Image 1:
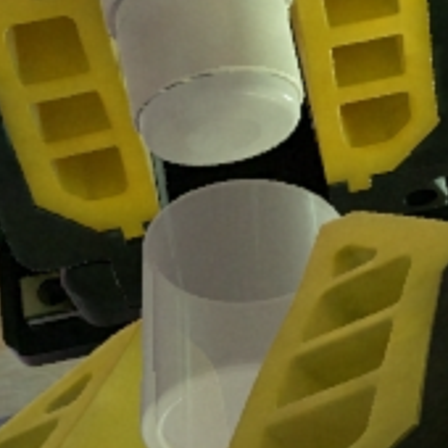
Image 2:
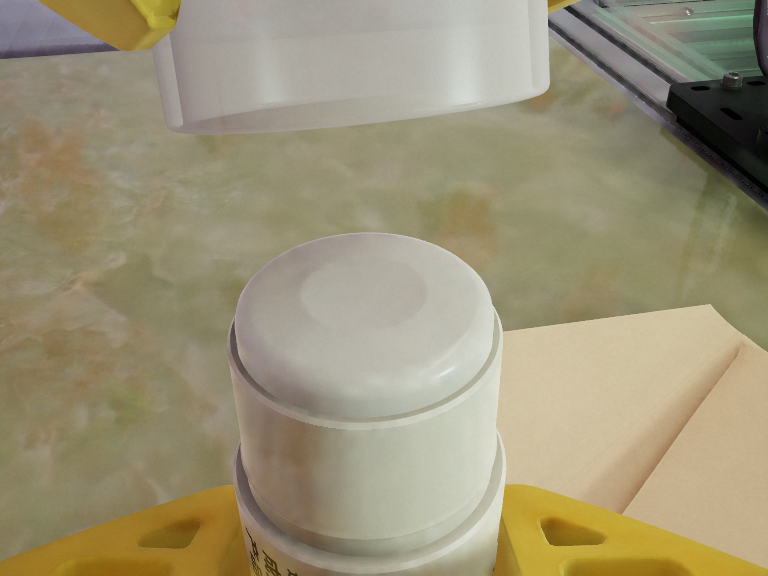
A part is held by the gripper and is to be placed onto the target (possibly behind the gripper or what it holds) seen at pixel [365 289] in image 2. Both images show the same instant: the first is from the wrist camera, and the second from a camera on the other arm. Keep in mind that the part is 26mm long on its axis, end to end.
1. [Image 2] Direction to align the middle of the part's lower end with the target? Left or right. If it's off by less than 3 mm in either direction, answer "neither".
neither
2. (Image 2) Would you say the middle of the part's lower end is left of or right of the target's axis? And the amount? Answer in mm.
0 mm
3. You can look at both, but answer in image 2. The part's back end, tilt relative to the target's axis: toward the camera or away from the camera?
away
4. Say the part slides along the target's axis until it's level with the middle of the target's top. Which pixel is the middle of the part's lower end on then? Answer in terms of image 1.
[222, 137]
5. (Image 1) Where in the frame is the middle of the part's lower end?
[245, 246]
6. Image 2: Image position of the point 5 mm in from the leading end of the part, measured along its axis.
[350, 31]
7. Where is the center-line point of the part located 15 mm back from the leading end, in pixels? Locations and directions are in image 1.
[252, 346]
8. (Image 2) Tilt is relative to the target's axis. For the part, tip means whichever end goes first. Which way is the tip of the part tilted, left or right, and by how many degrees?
Right, 5 degrees
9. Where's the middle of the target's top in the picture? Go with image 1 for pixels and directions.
[225, 136]
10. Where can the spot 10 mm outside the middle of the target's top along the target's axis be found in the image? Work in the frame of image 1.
[240, 206]
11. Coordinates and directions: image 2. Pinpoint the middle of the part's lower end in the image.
[358, 108]
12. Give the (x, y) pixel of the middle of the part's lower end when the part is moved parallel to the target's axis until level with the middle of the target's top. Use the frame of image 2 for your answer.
[361, 290]
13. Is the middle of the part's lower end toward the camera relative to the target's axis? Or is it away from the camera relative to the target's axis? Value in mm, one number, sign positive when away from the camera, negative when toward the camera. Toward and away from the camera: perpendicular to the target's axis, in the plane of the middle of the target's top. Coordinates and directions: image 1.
0
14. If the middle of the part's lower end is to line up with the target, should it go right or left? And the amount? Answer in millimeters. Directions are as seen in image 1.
0 mm
